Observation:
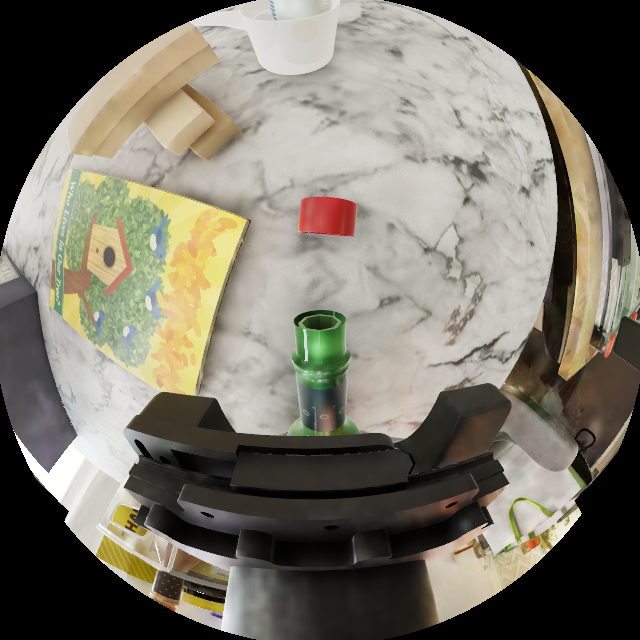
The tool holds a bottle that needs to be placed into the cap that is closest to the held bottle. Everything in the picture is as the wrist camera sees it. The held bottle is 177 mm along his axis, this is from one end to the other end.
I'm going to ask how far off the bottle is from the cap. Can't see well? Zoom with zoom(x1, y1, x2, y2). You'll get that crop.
zoom(150, 200, 460, 510)
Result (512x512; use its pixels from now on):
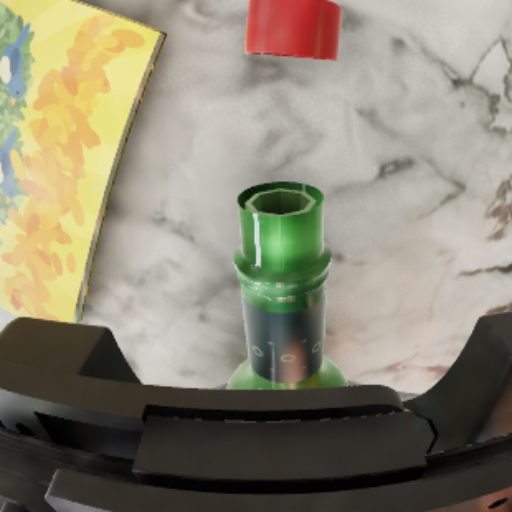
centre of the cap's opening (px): [291, 55]
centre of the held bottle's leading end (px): [280, 196]
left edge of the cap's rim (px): [246, 52]
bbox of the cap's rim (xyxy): [246, 52, 336, 60]
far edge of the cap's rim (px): [291, 56]
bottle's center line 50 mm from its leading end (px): [285, 338]
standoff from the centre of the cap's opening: 35.6 mm
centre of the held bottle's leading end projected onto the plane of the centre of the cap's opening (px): [292, 55]
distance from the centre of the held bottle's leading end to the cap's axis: 5.9 mm
